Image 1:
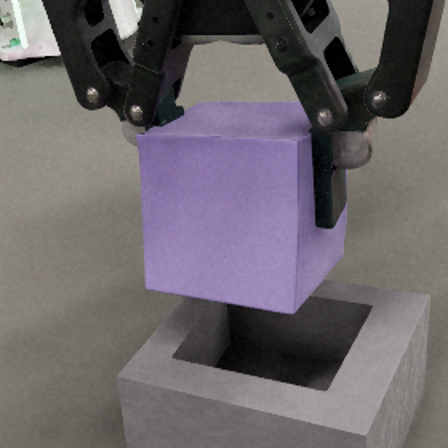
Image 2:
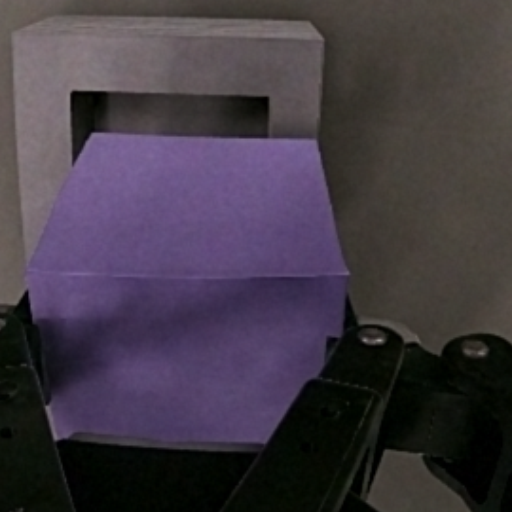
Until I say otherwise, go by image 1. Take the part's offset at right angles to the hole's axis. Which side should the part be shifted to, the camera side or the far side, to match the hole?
The camera side, 8 mm.
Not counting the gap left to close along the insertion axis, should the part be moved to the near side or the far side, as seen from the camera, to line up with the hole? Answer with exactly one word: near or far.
near
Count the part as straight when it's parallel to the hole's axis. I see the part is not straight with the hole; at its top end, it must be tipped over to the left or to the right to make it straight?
It must be tipped to the left.
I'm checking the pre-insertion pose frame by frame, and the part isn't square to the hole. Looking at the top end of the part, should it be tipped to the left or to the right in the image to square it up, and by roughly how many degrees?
To the left, about 2.7°
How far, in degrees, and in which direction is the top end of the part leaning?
2.7° to the right
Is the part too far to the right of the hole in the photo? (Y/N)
N
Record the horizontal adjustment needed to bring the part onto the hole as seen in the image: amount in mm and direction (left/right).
10 mm right
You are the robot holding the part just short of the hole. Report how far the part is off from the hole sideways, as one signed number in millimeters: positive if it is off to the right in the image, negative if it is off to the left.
-10 mm
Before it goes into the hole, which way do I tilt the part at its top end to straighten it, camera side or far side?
Camera side
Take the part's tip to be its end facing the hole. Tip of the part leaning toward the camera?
Yes
